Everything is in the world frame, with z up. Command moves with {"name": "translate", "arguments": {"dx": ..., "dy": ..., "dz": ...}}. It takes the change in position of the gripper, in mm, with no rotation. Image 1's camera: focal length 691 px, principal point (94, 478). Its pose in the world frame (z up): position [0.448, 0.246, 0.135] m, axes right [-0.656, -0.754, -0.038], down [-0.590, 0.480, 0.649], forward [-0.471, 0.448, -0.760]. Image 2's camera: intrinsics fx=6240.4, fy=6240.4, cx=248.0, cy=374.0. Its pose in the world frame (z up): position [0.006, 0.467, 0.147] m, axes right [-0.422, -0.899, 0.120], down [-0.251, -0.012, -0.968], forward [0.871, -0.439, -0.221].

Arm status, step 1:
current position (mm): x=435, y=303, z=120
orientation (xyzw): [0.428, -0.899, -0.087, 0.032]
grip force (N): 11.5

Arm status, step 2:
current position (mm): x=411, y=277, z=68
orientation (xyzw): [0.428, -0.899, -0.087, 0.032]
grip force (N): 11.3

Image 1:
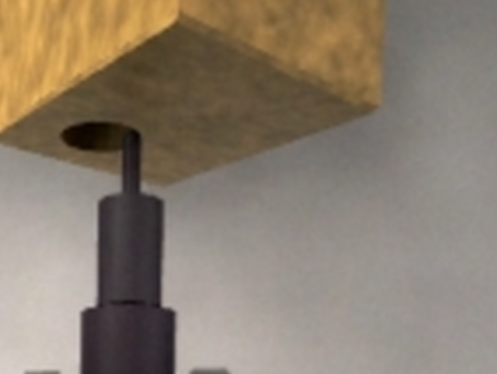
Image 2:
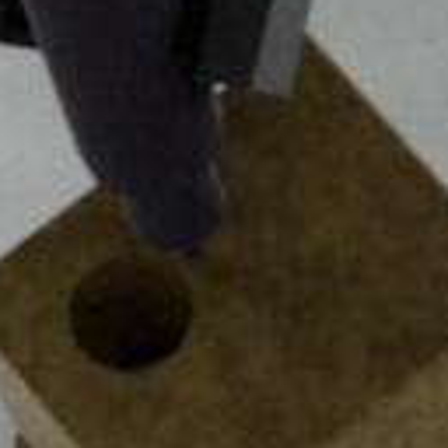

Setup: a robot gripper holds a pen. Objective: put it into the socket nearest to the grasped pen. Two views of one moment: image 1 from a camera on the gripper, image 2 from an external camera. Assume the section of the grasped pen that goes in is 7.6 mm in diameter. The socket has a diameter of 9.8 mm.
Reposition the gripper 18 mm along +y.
{"name": "translate", "arguments": {"dx": 0, "dy": 18, "dz": 0}}
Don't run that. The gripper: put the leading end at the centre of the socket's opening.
{"name": "translate", "arguments": {"dx": 1, "dy": 4, "dz": -5}}
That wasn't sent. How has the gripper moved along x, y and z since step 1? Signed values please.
x=-24, y=-26, z=-52
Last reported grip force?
11.3 N
